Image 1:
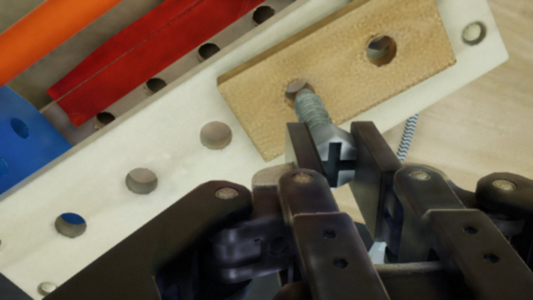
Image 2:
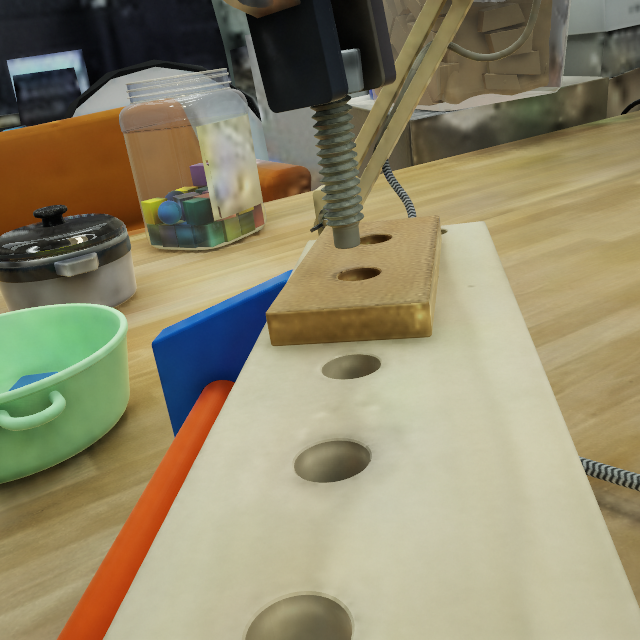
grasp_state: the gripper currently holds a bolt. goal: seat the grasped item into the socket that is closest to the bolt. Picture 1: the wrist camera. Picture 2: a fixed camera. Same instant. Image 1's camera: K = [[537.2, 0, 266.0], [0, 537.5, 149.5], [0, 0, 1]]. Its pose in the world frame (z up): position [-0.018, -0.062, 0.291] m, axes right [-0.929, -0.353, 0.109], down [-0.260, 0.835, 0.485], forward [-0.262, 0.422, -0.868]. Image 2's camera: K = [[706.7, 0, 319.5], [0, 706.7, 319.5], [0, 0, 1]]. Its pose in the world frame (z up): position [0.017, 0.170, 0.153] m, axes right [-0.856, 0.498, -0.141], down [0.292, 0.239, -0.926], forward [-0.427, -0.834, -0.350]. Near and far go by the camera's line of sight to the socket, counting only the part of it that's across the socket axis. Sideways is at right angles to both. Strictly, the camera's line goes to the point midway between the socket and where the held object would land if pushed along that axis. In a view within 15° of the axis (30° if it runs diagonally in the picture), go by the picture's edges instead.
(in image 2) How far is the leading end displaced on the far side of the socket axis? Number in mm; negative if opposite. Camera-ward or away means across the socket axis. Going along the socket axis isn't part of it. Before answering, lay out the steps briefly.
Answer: Image 2: leading end at (347, 245), socket at (358, 273)
Image 1: leading end at (304, 96), socket at (300, 95)
Let g be the gap along the axis, d the offset away from image 2's camera, and s the offset to the right in image 2
s ≈ -2.1 mm
In image 2 it looks 8.1 mm out along the axis: 0.96 g + 0.3 d = 8.1
In image 1 it looks 1.5 mm across the axis (right is positive): 0.96 d + 0.28 s = 1.5
Solving: g = 7.8 mm, d = 2.2 mm
Final answer: 2.2
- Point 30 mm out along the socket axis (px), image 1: (313, 129)
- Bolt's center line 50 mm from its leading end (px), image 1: (332, 163)
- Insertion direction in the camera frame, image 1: [-0.11, -0.48, 0.87]
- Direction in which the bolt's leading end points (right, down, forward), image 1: [-0.11, -0.50, 0.86]
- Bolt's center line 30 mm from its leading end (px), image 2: (334, 137)
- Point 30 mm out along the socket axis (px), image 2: (345, 167)
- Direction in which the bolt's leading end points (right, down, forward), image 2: [0.13, 0.92, 0.36]
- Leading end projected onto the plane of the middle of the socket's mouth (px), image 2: (351, 272)
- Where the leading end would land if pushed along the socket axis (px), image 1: (301, 88)

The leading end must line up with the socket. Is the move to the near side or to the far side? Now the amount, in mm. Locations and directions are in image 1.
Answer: Far side, 2.7 mm

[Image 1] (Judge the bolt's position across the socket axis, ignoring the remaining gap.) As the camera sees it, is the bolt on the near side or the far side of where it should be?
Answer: the near side
